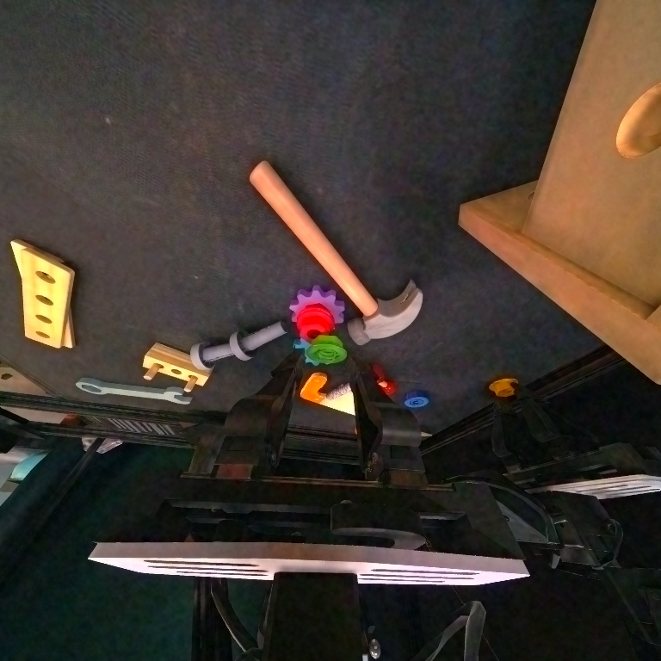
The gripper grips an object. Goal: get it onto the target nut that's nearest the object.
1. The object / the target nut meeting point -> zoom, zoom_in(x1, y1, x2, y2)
zoom_in(270, 310, 370, 410)
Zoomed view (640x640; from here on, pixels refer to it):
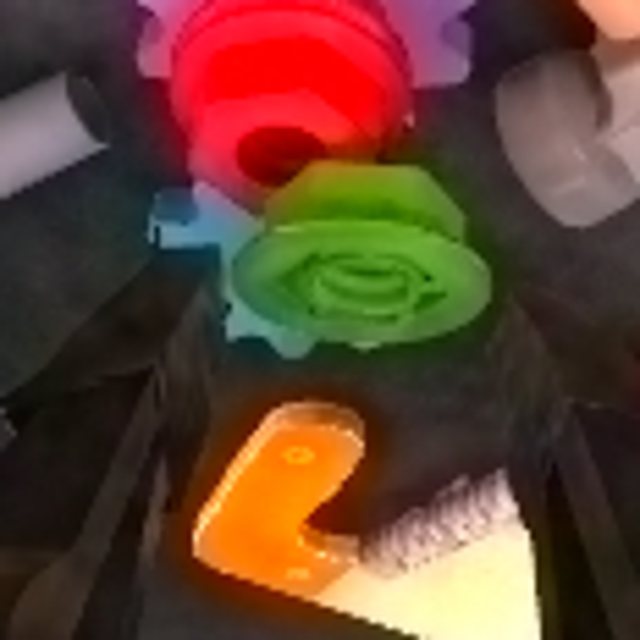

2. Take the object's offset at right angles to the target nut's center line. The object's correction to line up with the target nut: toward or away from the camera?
Toward

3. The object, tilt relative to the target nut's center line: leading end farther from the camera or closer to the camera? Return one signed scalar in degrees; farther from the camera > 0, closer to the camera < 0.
-11

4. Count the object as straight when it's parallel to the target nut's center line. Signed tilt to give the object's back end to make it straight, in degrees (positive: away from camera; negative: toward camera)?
-11°

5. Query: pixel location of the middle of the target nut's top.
(281, 159)

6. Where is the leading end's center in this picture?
(365, 208)

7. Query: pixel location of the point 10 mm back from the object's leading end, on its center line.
(361, 274)

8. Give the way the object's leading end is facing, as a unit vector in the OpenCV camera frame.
[0.04, -0.83, 0.55]

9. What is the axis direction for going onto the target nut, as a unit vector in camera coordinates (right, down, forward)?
[0.03, -0.71, 0.71]

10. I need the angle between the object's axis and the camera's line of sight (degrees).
60 deg

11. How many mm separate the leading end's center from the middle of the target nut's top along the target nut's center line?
4 mm

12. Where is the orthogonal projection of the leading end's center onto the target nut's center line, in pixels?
(279, 181)

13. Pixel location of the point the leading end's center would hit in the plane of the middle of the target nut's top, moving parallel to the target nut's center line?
(366, 186)
